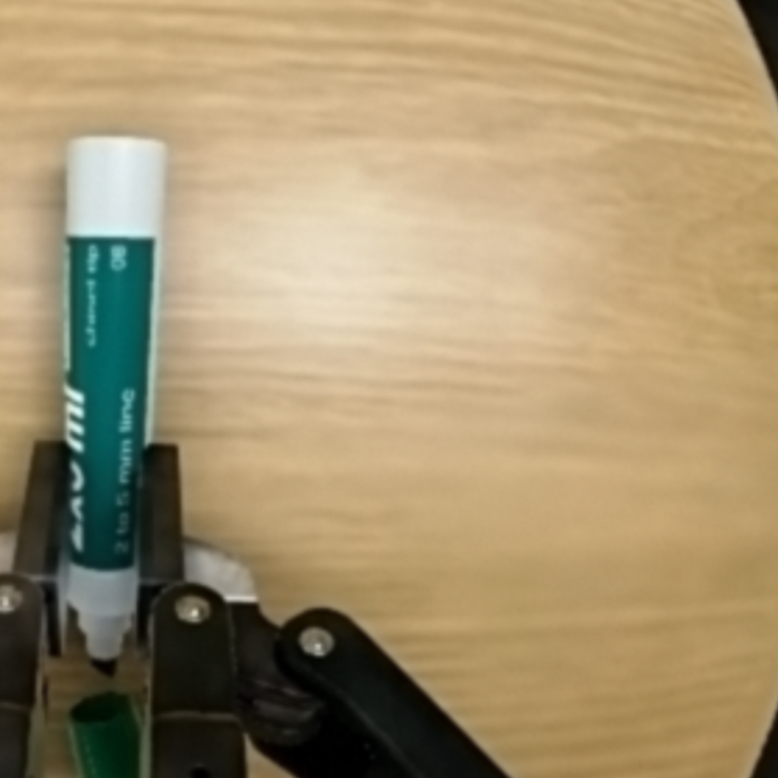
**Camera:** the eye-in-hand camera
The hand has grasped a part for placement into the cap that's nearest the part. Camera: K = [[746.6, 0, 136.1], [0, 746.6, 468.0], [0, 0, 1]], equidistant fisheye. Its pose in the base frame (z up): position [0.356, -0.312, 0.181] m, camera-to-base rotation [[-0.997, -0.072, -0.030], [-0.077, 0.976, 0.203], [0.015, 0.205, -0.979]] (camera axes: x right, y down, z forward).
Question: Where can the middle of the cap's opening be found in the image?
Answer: (99, 707)
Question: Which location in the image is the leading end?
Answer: (107, 673)
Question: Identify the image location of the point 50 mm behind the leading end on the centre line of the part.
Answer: (112, 463)
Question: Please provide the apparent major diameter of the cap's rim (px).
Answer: 59 px
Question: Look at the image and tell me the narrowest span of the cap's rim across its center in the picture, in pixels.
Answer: 28 px
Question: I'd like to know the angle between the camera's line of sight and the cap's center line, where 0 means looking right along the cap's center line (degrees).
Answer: 61°
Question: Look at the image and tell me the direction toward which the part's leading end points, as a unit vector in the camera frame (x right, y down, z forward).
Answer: [-0.04, 0.95, 0.32]
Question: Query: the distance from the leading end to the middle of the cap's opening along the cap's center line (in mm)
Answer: 8.2 mm
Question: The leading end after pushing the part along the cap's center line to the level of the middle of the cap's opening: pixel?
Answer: (116, 703)
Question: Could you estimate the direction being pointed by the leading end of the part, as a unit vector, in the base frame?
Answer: [-0.04, 0.99, -0.12]
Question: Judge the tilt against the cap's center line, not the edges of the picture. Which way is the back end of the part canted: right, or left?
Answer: It's canted right.
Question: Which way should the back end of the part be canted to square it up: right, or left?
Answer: It should be canted left.
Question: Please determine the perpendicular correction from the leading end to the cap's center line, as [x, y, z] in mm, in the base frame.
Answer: [3.8, 1.2, 0.3]
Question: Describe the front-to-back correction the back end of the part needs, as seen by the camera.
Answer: Leaning away from the camera
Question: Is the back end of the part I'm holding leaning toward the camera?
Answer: Yes.
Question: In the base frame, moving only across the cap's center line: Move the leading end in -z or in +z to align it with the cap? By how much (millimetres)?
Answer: +z, 0.3 mm
